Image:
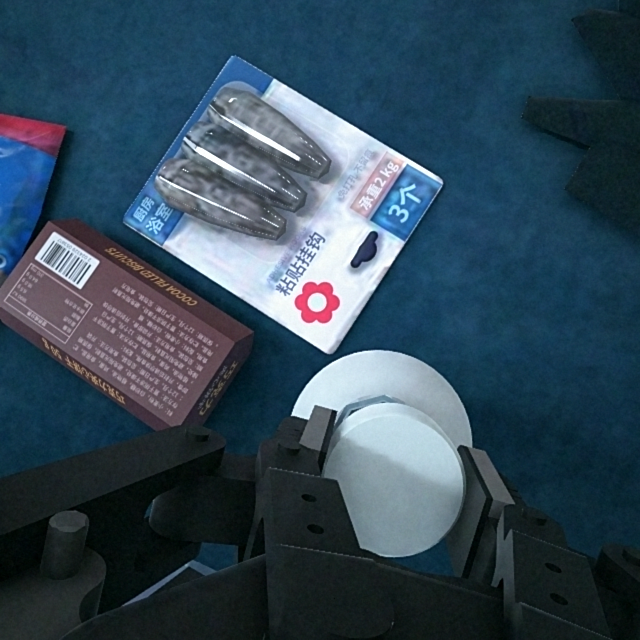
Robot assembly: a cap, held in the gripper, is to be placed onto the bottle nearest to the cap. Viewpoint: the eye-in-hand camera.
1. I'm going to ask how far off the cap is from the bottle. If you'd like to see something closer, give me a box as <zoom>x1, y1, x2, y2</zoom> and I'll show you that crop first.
<zoom>250, 350, 540, 640</zoom>
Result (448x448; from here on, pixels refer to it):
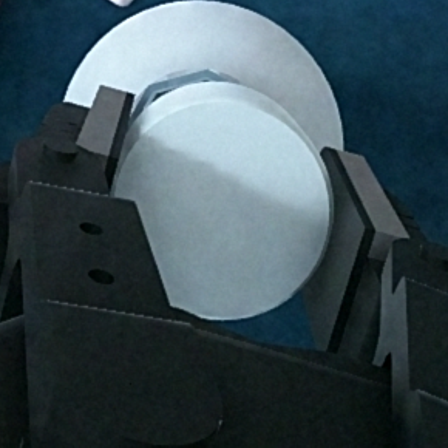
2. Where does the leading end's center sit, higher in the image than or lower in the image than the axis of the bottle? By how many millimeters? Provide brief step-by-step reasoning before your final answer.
Leading end at [215, 182], bottle at [199, 150]
Gap along the axis ≈ 5.7 mm
Pushed straight on, it lands at [214, 180]
Its miss has a component of 29.5 px toward the bottom of the picture
Scale that way ≈ 5.54 px/mm
Offset = 29.5 / 5.54 = 5.3 mm
So: Lower, 5.3 mm
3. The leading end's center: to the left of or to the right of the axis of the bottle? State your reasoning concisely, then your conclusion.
Leading end at [215, 182], bottle at [199, 150]
Gap along the axis ≈ 5.7 mm
Pushed straight on, it lands at [214, 180]
Its miss has a component of 14.9 px to the right
Scale that way ≈ 5.42 px/mm
Offset = 14.9 / 5.42 = 2.7 mm
So: Right
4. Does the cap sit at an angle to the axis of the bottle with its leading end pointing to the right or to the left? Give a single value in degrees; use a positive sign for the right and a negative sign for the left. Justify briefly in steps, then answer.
Leading end at [215, 182]
10 mm back along its center line: [218, 196]
If it were straight, that would be at [216, 187]
The difference has a component of 1.5 px to the right
At about 6.02 px/mm, that's 1.5 / 6.02 = 0.2 mm
Its back end leans asin(0.2 / 10) = 1° that way, so its leading end points to the left
So: -1
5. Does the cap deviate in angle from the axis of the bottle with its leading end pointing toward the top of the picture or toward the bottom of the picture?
Up
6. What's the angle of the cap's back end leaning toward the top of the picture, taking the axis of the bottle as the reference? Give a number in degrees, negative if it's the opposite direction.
-9
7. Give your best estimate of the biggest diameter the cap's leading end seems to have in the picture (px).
205 px
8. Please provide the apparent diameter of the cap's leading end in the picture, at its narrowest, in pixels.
200 px
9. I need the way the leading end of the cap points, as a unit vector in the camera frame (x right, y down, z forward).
[0.07, 0.03, 1.00]
